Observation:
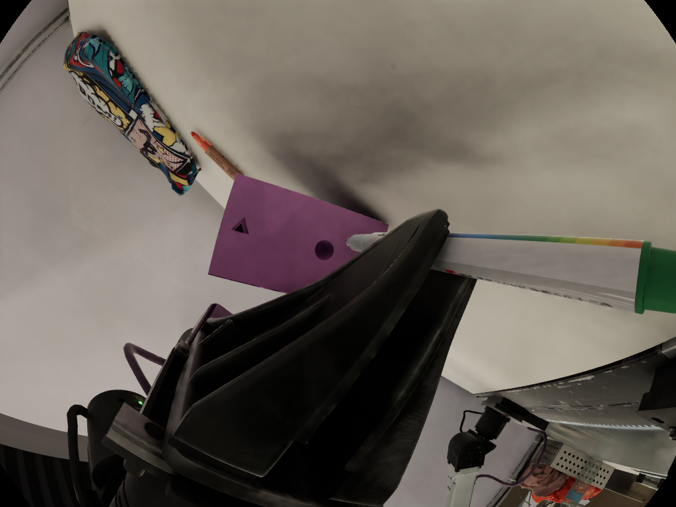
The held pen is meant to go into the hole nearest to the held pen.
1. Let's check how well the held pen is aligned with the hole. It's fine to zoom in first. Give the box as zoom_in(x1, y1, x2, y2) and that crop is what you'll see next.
zoom_in(260, 170, 380, 290)
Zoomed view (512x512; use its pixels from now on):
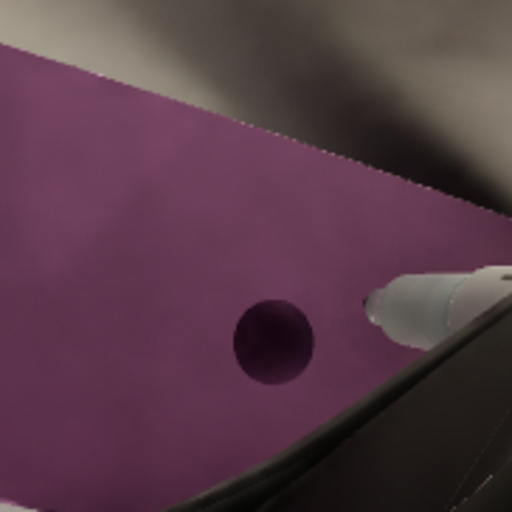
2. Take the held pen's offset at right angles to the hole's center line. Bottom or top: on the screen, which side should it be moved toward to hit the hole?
bottom
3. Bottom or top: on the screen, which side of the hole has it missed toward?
top
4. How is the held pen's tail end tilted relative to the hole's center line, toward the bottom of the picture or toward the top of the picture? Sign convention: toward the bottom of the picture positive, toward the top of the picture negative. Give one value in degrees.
3.3
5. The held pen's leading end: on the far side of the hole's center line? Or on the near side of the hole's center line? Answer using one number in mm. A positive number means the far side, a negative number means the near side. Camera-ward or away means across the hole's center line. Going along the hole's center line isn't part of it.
9.9
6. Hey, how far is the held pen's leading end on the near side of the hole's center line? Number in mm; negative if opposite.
-9.9
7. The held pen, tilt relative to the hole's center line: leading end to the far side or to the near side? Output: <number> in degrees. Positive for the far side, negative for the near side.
3.6
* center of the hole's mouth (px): (274, 342)
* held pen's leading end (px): (370, 305)
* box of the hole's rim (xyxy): [233, 299, 313, 385]
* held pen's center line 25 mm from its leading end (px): (458, 314)
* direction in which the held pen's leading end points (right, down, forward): [-0.33, -0.08, 0.94]
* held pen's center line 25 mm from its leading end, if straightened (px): (471, 300)
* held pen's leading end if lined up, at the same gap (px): (294, 342)
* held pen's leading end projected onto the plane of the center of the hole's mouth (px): (347, 306)
